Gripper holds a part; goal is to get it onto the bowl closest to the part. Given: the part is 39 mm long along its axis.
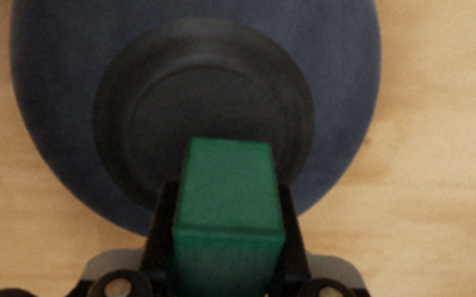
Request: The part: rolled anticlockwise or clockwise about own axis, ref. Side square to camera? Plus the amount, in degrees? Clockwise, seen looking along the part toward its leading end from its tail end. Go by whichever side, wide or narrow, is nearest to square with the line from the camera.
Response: clockwise, 4 degrees

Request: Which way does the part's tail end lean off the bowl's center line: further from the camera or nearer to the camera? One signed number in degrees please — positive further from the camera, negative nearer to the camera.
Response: 6

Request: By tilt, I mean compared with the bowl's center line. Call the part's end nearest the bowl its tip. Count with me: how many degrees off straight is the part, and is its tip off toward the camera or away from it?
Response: 6 degrees, toward the camera.
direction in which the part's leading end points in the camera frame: [0.01, -0.70, 0.71]
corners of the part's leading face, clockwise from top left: (188, 133), (271, 140), (254, 219), (188, 214)

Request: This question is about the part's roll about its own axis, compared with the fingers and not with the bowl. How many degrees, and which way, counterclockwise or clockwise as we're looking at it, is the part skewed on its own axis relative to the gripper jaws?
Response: 2 degrees clockwise
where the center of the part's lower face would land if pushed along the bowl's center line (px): (222, 163)
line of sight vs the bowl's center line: 28 degrees

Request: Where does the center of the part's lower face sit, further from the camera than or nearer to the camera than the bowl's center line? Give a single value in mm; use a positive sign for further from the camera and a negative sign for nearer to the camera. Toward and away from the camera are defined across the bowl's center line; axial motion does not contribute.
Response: 8
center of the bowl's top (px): (207, 145)

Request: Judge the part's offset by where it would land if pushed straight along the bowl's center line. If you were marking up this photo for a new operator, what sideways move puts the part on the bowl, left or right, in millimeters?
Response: Left, 5 mm

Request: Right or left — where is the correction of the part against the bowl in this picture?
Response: Left
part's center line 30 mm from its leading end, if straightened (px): (233, 243)

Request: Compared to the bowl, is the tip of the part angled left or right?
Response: Right.

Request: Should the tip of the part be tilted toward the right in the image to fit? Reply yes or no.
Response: no
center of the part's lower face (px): (225, 181)
